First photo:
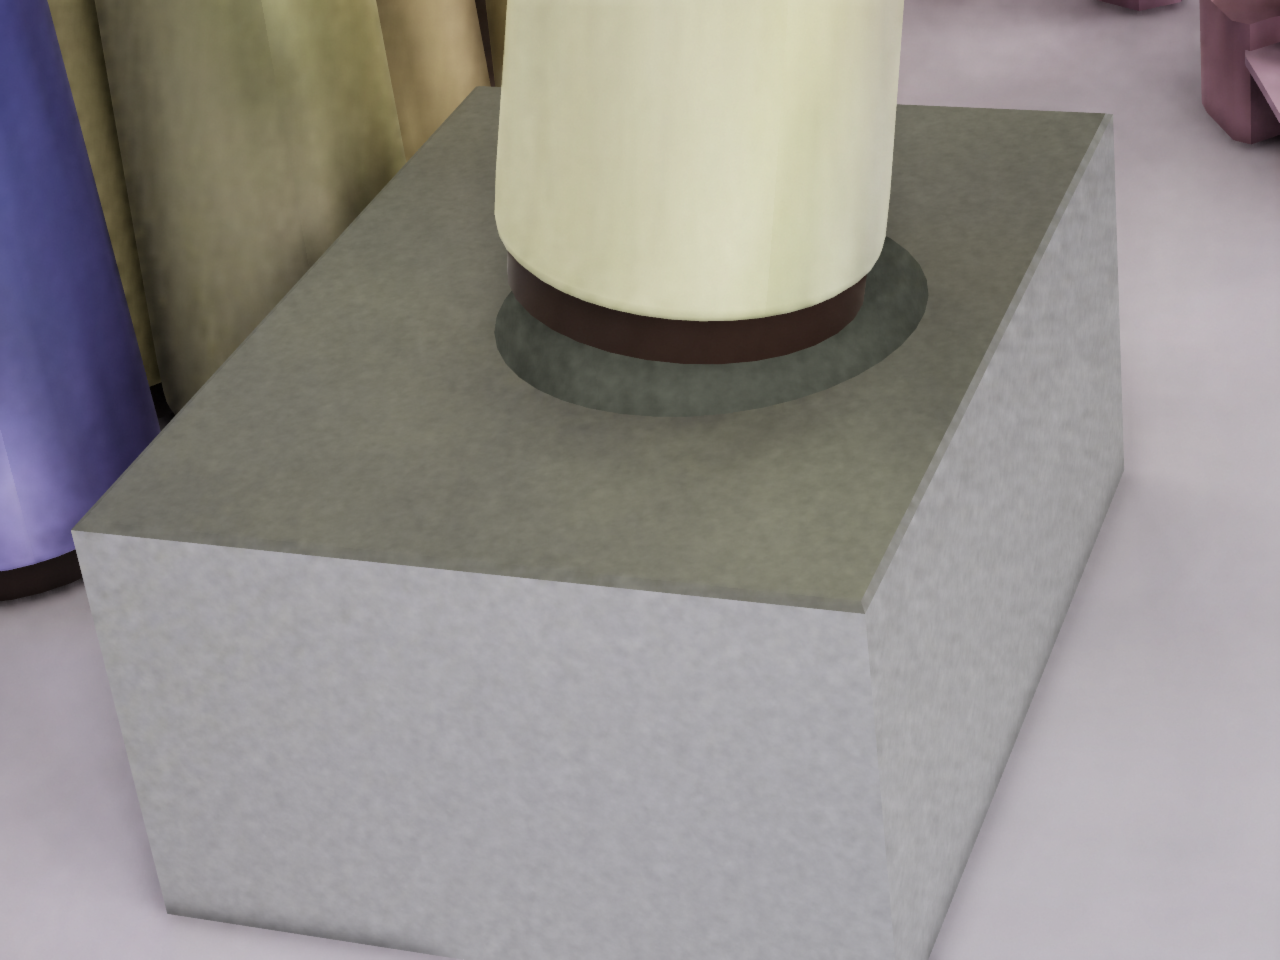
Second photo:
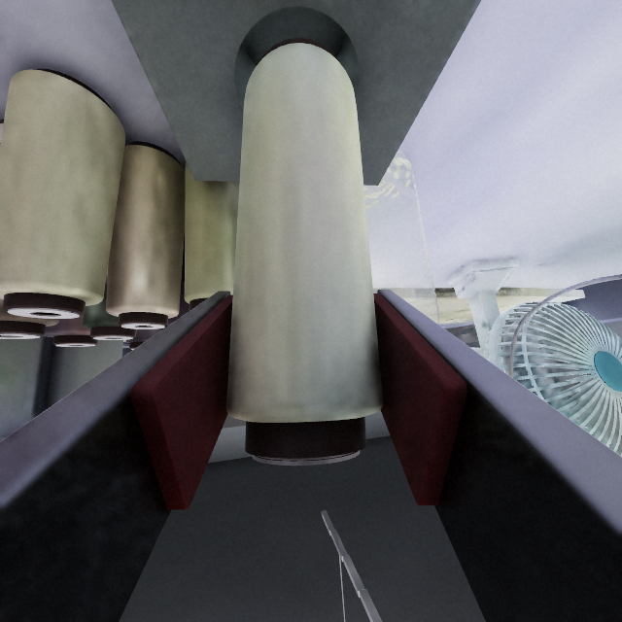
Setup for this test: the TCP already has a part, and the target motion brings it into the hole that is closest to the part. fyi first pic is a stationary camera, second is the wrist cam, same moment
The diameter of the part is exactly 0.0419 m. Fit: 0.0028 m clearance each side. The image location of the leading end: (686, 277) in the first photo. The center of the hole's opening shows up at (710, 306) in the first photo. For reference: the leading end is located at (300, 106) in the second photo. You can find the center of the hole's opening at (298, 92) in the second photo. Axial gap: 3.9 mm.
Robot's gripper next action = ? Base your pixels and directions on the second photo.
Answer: Tilt the part's tail end 9 degrees further from the camera, pivoting on its leading end. Move the part 2.2 mm nearer to the camera. Then guide it straight in.
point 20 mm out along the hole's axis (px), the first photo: (691, 139)
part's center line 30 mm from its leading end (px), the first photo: (702, 18)
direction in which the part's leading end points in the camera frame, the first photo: [-0.05, 0.85, 0.52]
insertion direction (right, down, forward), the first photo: [0.11, 0.85, 0.52]
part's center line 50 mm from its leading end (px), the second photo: (303, 206)
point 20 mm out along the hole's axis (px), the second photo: (301, 135)
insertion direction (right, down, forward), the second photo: [-0.07, -0.98, 0.19]
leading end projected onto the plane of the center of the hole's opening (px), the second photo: (299, 98)
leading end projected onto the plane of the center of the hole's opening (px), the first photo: (689, 308)

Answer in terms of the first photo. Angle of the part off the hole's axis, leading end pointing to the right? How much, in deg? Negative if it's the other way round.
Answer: -9

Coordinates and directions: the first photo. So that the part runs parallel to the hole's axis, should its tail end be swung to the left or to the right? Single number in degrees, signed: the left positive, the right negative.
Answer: +9

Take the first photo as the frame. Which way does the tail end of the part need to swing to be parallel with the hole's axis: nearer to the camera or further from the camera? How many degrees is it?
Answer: 0 degrees

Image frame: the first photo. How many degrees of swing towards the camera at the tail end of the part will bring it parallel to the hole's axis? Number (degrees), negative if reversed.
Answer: 0
